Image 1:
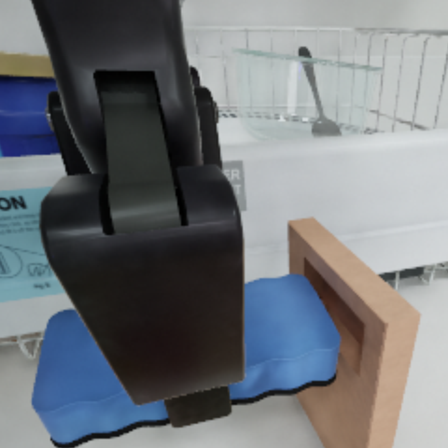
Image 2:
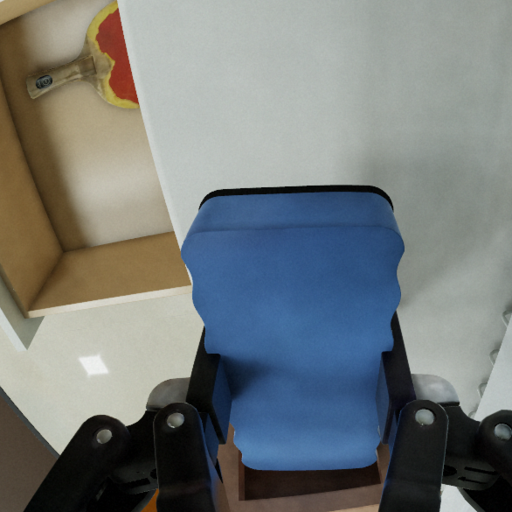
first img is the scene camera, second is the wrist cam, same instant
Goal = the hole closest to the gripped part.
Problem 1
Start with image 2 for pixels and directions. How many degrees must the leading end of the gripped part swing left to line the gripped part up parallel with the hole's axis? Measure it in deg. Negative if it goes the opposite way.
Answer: -4
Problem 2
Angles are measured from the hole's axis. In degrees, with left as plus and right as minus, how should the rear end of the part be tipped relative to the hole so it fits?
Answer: +4°
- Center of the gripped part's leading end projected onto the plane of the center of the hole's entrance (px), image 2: [311, 450]
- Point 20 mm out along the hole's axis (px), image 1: [285, 322]
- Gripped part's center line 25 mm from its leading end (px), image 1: [266, 333]
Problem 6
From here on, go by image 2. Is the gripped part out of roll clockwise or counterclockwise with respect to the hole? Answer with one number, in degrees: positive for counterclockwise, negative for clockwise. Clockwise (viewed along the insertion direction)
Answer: -5
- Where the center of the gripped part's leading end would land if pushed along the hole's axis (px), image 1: [326, 321]
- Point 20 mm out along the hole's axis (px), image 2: [300, 439]
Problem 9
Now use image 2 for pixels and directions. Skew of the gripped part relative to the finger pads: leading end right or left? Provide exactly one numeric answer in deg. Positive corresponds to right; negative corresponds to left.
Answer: 0
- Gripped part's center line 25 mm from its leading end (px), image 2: [307, 412]
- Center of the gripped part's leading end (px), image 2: [310, 448]
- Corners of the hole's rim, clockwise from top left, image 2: [238, 446], [372, 428], [384, 483], [238, 501]
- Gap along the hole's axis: 2 mm
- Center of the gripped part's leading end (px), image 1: [322, 322]
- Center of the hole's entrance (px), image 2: [307, 465]
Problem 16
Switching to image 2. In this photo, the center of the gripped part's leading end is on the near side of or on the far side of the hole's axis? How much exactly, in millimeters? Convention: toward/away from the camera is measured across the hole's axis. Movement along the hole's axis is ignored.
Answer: 6 mm to the far side
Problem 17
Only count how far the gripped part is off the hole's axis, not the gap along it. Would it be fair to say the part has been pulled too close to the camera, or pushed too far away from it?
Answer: pushed
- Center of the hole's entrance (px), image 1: [329, 311]
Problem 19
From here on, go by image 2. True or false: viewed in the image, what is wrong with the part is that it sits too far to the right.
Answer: True
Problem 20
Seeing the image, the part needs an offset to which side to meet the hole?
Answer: The left
